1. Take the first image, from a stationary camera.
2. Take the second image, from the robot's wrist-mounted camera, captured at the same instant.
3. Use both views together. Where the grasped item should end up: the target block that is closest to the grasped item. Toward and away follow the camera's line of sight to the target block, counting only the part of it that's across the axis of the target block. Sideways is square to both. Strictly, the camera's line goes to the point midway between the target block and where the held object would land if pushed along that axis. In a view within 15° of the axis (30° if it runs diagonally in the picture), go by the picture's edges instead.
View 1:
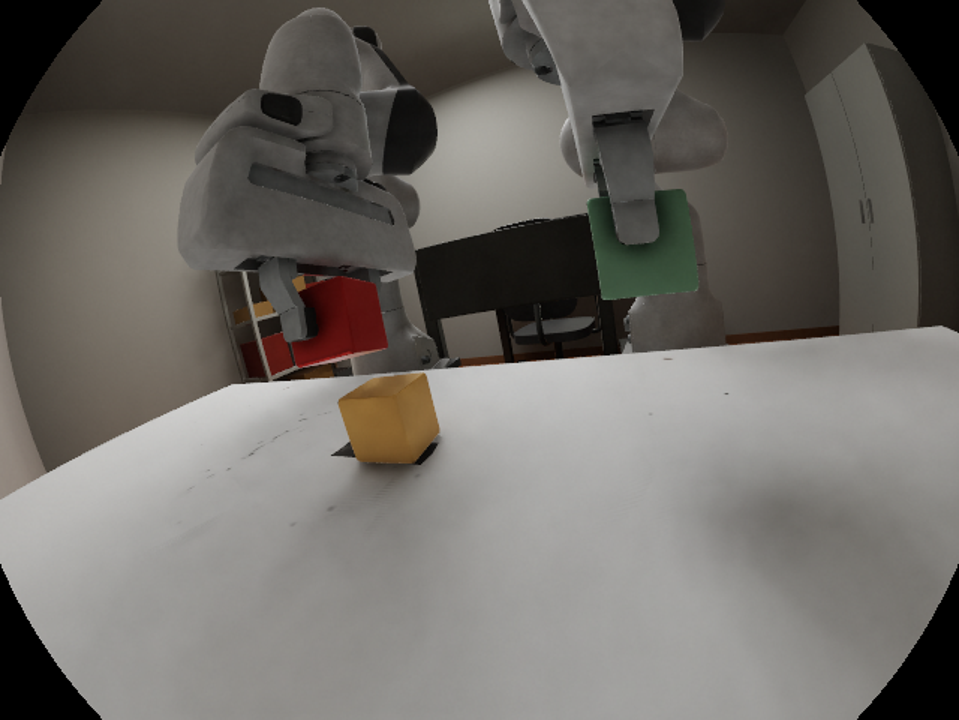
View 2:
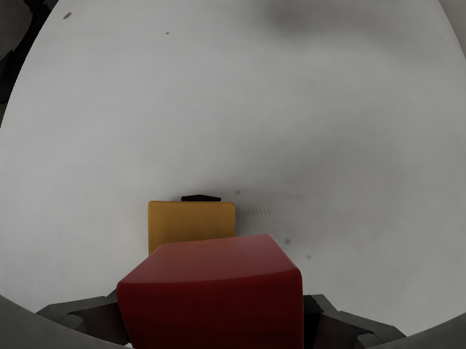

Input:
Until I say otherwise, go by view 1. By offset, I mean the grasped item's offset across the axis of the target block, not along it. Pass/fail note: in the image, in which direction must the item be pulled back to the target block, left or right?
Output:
Right

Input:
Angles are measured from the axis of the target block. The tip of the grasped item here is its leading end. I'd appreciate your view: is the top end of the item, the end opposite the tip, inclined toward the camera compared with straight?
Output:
No

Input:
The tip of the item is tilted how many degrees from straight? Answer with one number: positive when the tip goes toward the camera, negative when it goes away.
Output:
+11°

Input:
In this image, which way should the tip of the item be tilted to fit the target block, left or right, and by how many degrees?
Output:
Right, 2 degrees

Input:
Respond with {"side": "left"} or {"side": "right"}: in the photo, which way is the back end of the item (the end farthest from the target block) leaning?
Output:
{"side": "right"}

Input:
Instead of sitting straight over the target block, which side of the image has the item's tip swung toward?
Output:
Left
